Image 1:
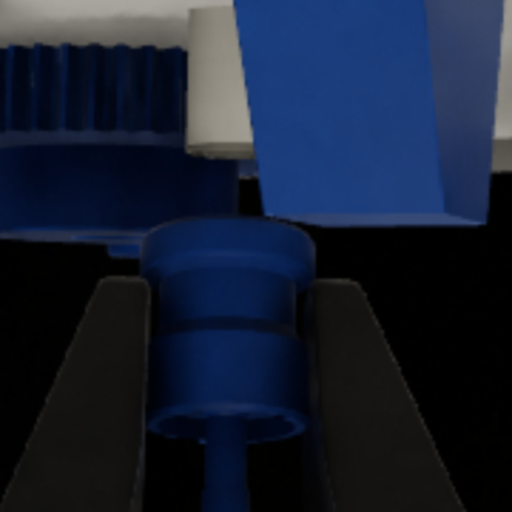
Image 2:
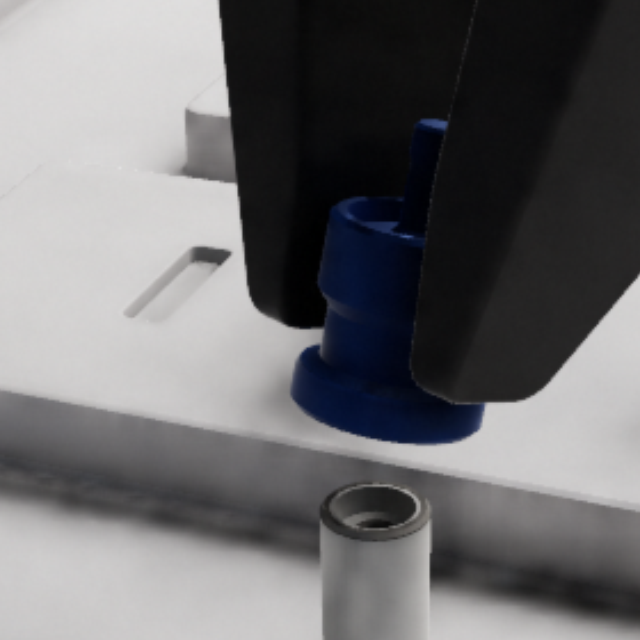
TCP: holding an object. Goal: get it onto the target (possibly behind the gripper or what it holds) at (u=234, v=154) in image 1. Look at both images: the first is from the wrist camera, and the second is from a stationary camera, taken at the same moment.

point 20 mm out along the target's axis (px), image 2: [373, 270]
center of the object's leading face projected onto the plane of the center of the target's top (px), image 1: [229, 152]
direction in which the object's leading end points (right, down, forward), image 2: [-0.12, 0.93, 0.36]
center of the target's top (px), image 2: [374, 506]
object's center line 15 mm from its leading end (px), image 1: [226, 425]
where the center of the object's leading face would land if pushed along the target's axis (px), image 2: [384, 496]
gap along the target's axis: 7 mm
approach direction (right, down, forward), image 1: [0.01, -0.97, 0.23]
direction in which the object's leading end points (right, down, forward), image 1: [0.01, -0.87, 0.48]
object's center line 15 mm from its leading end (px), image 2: [421, 221]
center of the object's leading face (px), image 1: [227, 241]
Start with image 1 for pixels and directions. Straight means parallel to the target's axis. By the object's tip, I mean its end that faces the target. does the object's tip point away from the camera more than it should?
yes
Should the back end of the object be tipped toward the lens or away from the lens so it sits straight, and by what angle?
Away from the lens, 15.4°
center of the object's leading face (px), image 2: [384, 412]
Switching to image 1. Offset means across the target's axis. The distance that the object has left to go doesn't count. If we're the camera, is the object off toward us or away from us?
toward us
